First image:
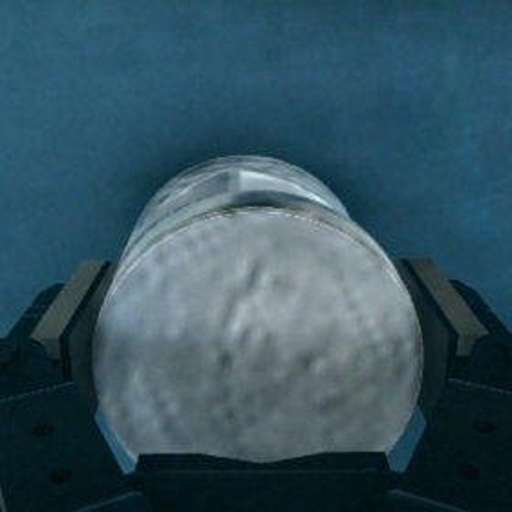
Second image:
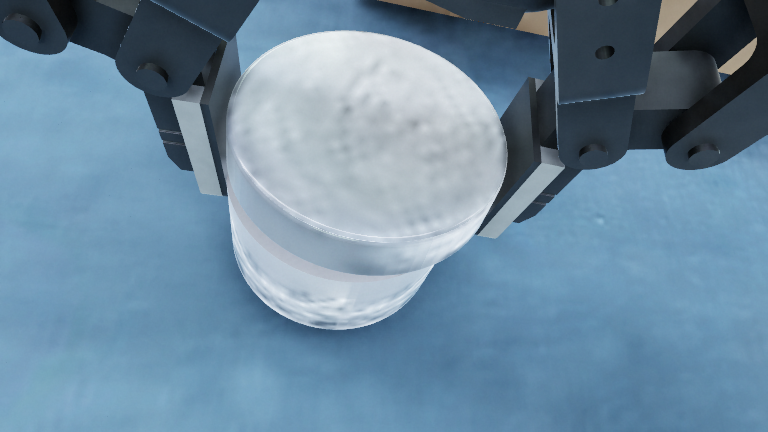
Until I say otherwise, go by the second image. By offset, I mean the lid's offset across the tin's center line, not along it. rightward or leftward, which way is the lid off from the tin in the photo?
rightward
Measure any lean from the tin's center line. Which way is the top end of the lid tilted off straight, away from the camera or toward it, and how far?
Away from the camera, 5 degrees
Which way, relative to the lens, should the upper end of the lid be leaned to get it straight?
Toward the lens
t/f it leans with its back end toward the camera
false
